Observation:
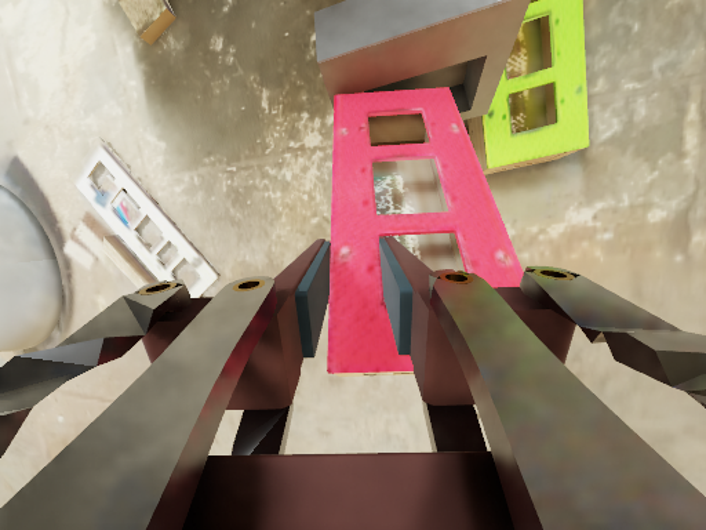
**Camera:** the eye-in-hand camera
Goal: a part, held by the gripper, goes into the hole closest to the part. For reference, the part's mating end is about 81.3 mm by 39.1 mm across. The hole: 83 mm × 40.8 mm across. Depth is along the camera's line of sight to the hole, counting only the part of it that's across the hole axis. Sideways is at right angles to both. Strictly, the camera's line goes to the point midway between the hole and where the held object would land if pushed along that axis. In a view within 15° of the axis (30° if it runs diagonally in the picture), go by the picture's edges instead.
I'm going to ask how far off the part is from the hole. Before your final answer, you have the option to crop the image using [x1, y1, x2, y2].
[240, 0, 600, 360]
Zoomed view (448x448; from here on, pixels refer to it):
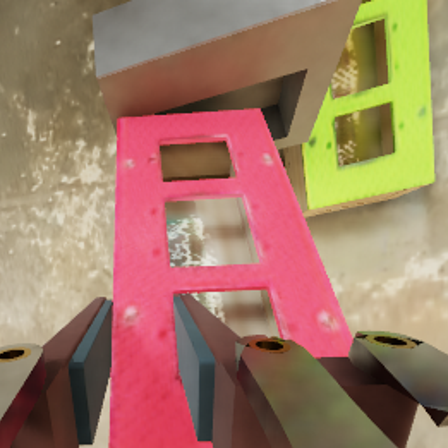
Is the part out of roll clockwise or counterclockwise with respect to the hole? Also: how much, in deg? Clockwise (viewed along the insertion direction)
clockwise, 10.7°
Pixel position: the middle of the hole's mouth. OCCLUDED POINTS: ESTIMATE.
(224, 126)
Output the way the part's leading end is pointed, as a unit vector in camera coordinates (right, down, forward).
[-0.02, -0.89, 0.46]
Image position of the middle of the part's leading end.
(185, 148)
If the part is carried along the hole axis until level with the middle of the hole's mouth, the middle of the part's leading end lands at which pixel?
(183, 139)
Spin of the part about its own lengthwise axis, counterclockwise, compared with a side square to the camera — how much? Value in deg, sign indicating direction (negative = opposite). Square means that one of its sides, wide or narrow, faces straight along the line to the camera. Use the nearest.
-13.8
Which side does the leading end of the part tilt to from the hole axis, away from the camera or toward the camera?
away
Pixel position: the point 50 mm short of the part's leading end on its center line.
(193, 202)
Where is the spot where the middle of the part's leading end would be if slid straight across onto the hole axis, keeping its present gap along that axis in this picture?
(225, 134)
